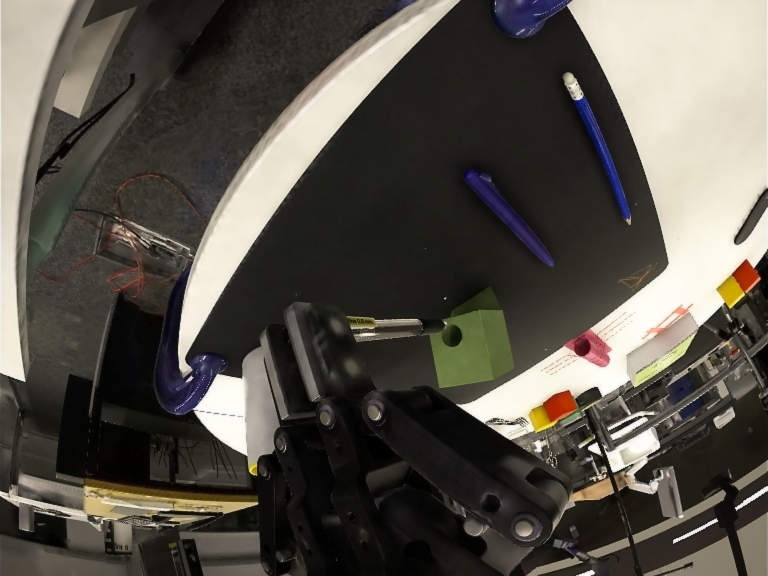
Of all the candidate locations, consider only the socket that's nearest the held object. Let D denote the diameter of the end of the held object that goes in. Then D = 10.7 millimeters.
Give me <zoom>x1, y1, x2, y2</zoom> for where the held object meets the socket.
<zoom>400, 280, 500, 380</zoom>
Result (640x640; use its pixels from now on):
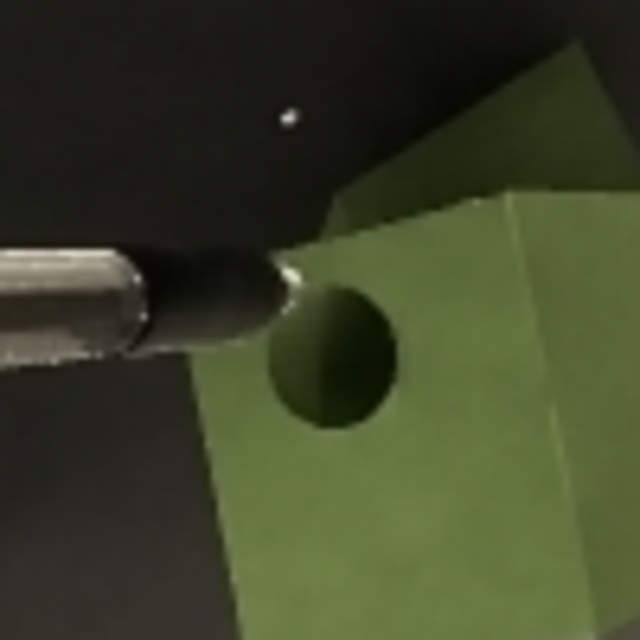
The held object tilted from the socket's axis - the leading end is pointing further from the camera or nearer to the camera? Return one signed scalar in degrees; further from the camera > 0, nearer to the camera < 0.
1
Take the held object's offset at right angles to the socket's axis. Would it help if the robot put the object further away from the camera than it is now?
No
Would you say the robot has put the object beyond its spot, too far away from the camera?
Yes
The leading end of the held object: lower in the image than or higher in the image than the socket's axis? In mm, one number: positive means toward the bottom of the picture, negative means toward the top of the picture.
-7.8
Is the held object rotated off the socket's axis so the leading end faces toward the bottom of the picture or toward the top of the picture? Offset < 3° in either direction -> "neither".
neither
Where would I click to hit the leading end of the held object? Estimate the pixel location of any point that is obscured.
[289, 288]
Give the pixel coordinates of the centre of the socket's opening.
[331, 357]
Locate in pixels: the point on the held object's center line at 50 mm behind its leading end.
[43, 305]
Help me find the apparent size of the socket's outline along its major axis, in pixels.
145 px
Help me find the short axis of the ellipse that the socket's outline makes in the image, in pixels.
130 px
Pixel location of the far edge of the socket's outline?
[266, 362]
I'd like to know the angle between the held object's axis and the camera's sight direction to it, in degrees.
26°
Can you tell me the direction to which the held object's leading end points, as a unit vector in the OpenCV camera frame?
[0.58, 0.06, 0.82]
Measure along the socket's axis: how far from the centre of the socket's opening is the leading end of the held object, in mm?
5.2 mm
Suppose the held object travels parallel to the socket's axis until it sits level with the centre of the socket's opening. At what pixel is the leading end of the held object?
[310, 286]
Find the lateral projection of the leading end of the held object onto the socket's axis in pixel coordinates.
[310, 359]
